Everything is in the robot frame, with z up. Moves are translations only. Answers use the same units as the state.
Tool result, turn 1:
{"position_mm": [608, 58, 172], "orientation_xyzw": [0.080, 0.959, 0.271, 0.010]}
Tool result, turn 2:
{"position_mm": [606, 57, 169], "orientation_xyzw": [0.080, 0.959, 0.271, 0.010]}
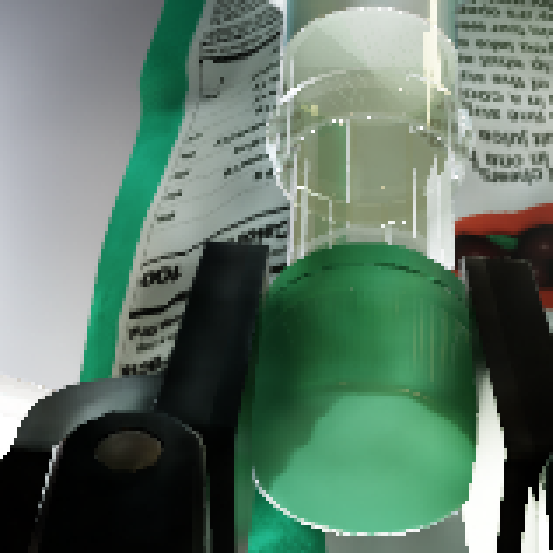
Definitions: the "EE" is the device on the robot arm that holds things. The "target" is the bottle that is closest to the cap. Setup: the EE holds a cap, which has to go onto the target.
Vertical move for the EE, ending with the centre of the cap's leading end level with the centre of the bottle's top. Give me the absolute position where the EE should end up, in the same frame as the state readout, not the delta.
[606, 57, 161]
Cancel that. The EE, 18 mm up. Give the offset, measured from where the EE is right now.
[0, 0, 18]
